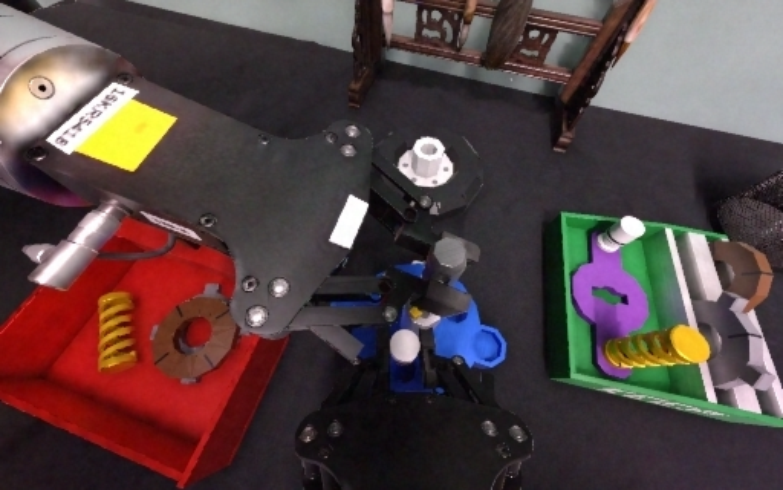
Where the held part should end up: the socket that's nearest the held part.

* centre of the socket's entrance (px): (404, 368)
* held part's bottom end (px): (403, 351)
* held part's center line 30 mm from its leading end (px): (404, 345)
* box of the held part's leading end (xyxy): [389, 337, 416, 365]
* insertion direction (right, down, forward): [-0.01, 0.45, 0.89]
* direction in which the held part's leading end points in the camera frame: [0.00, 0.47, 0.88]

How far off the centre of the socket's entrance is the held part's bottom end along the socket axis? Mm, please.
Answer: Hard to tell from nearly end-on: about 9 to 32 mm. A look from the side would help.
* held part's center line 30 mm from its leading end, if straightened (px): (405, 346)
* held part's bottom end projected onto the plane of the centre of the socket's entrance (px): (402, 353)

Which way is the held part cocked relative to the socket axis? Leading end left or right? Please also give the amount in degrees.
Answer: right, 1°

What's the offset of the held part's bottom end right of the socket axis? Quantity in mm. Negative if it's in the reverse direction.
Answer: -2

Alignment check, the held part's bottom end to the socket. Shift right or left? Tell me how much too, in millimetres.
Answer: right, 2 mm

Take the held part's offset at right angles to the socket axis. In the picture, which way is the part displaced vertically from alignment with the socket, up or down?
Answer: Up

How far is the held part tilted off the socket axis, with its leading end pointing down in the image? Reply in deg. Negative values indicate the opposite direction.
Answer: 1

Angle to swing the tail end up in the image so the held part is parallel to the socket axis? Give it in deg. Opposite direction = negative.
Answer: -1
